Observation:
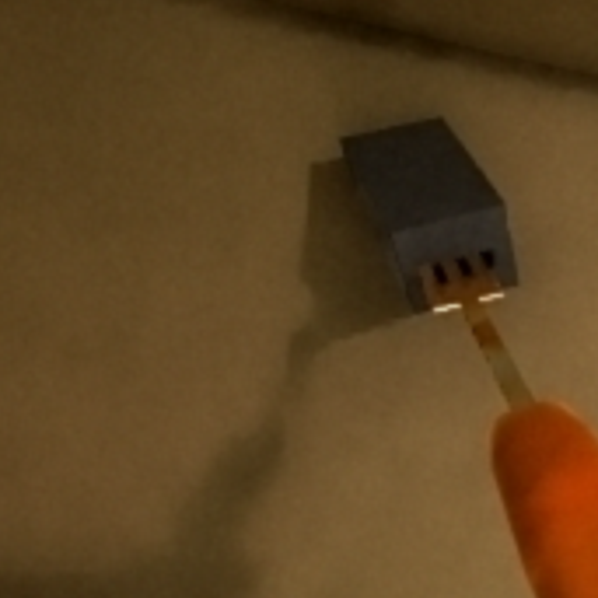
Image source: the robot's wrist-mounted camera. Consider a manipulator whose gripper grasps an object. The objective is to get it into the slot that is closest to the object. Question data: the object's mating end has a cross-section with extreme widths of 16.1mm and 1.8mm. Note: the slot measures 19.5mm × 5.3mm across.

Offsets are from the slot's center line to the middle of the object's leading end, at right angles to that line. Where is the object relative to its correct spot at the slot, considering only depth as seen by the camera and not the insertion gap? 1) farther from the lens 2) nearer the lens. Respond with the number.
2
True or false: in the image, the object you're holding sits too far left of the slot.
True
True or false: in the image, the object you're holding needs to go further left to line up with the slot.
False
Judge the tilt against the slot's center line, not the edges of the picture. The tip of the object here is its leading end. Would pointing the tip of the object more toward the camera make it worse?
No
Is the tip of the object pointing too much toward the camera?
No
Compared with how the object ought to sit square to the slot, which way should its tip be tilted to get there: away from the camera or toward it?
Toward it
